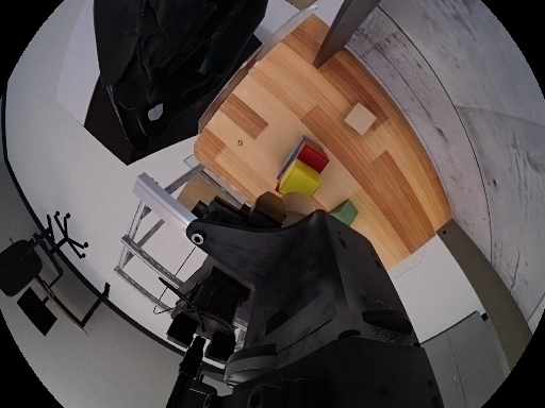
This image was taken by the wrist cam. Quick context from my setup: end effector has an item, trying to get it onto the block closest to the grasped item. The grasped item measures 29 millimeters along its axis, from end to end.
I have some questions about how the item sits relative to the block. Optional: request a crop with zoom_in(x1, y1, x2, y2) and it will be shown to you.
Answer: zoom_in(230, 150, 340, 260)
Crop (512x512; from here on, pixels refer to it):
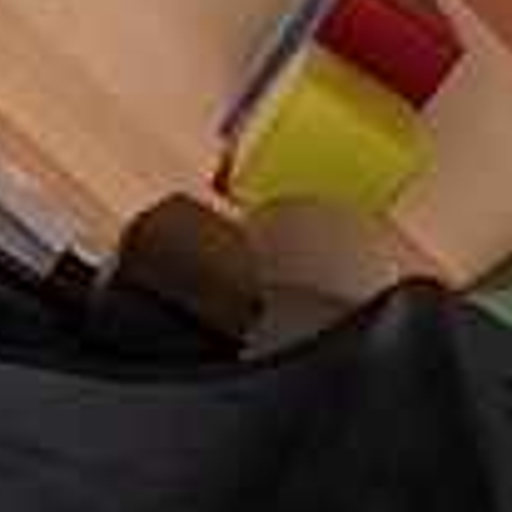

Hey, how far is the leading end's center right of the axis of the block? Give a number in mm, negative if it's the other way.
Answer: -2.5

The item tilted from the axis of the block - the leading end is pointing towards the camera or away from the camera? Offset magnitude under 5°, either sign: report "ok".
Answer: ok

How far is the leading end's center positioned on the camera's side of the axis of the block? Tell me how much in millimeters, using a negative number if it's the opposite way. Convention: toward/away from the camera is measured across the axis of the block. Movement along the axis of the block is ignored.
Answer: -2.7

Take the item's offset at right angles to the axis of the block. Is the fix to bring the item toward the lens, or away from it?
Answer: Toward the lens, 2.7 mm.

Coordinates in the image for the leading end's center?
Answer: (304, 272)

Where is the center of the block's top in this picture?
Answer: (325, 175)

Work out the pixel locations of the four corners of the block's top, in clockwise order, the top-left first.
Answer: (303, 76), (430, 156), (345, 266), (223, 194)

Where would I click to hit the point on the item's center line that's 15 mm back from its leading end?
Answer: (300, 322)

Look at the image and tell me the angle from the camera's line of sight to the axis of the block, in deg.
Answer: 23.6°

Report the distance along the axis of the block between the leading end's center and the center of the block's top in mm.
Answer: 33.6 mm

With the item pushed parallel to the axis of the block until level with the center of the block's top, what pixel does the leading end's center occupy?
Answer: (312, 187)

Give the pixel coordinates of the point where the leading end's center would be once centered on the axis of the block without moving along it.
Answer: (321, 259)

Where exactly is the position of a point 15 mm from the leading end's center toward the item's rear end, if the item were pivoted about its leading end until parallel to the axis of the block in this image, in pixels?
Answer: (299, 322)
